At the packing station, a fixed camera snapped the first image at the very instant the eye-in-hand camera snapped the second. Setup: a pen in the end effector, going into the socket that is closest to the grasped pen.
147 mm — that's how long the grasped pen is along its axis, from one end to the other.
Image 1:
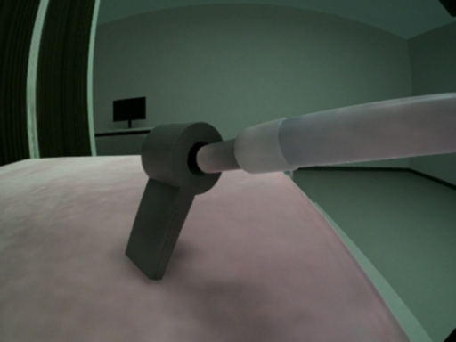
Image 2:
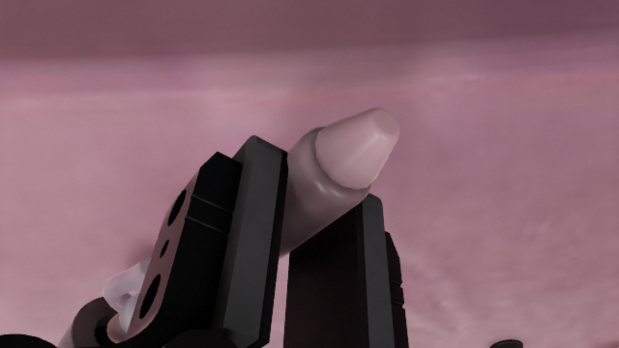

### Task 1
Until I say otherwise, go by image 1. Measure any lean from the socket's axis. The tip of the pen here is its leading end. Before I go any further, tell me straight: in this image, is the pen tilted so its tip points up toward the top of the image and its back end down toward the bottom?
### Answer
No
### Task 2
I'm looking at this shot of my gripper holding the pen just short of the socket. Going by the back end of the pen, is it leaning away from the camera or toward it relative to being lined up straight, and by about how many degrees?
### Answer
Toward the camera, 4.1°
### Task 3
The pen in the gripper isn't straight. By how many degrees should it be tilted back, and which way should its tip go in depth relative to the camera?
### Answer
4.1°, tip toward the camera
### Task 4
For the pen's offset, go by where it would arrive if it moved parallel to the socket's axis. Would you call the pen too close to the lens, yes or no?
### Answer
Yes
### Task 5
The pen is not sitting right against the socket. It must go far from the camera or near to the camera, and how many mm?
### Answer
Far from the camera, by 1 mm.
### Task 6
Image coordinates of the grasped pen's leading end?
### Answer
(205, 159)
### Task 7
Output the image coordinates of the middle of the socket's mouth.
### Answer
(201, 159)
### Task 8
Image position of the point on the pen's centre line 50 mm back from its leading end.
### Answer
(338, 138)
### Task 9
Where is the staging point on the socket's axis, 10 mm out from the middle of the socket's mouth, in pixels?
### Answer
(219, 161)
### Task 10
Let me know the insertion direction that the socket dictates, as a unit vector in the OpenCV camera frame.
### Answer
[-0.77, -0.15, 0.62]
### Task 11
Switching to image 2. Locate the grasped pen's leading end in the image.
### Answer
(120, 329)
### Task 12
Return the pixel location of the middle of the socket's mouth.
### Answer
(115, 332)
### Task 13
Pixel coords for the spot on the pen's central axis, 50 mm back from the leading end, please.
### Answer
(169, 293)
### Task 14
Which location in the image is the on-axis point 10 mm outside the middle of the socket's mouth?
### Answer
(124, 320)
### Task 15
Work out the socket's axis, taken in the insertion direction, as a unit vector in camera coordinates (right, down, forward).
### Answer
[-0.55, 0.61, 0.57]
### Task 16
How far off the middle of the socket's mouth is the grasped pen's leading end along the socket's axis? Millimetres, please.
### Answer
3 mm
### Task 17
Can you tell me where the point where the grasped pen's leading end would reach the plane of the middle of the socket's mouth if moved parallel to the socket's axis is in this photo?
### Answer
(117, 333)
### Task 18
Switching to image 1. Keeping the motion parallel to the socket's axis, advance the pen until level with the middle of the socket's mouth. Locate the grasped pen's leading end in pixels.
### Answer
(199, 158)
